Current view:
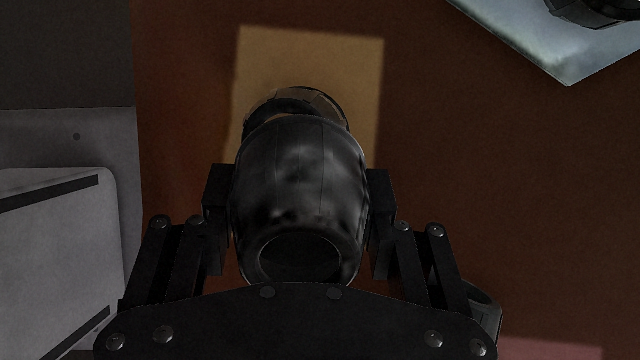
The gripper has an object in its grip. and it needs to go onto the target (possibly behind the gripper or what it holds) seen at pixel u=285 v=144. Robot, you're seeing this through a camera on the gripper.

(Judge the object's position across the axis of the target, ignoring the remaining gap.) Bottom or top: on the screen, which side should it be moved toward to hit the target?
top

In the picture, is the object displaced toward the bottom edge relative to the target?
Yes

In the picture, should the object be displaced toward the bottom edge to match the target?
No

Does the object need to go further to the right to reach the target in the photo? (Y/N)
N

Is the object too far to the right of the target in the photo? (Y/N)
Y

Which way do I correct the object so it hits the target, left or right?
left

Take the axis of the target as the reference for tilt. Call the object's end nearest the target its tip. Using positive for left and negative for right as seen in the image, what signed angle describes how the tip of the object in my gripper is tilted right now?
6°

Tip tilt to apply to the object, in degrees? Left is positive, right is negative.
-6°

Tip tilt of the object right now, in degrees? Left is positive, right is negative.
+6°

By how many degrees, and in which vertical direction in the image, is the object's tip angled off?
27° up
